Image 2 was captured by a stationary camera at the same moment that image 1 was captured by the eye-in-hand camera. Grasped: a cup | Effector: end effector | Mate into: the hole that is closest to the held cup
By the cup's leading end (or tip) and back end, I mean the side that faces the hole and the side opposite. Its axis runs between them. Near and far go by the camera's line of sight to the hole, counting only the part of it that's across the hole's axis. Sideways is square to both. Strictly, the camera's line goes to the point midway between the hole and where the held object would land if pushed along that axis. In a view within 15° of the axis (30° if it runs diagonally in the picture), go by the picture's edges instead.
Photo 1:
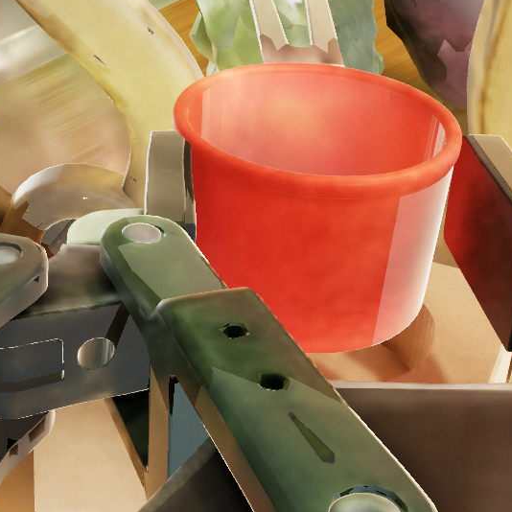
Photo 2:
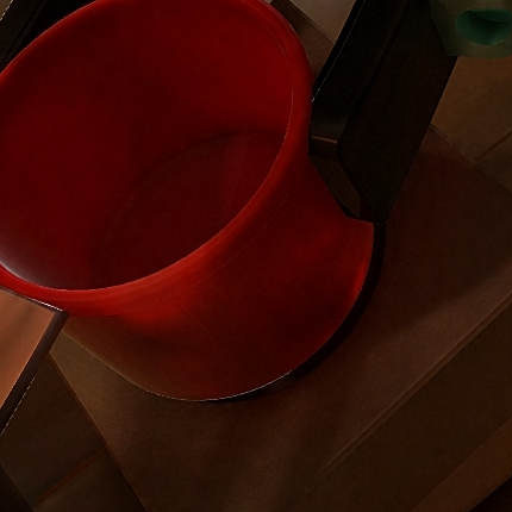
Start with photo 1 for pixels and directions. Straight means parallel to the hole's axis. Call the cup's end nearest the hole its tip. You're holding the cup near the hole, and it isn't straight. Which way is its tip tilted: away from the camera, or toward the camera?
away
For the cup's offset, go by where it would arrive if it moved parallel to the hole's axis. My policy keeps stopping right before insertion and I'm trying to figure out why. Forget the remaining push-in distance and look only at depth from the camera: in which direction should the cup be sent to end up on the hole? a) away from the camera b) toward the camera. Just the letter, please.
b
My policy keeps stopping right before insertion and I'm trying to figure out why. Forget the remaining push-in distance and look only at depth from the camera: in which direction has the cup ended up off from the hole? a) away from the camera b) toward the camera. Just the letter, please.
a
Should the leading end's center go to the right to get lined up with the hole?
Yes
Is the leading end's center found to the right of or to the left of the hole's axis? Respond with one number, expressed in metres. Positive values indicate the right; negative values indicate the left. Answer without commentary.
-0.0024
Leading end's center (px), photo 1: [296, 277]
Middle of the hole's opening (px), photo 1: [305, 311]
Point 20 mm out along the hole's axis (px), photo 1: [316, 220]
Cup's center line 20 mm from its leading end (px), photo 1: [307, 189]
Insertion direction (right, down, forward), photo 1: [-0.05, 0.92, 0.40]
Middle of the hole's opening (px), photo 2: [239, 252]
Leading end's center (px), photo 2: [225, 254]
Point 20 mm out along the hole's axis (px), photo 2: [182, 200]
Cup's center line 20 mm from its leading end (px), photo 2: [172, 189]
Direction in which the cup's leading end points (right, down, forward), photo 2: [0.30, 0.50, 0.81]
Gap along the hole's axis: 0.0062 m
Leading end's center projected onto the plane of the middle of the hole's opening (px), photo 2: [242, 269]
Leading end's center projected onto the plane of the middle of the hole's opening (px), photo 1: [293, 304]
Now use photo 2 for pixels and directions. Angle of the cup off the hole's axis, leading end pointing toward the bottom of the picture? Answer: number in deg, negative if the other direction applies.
5
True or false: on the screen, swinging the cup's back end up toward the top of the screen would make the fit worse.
True
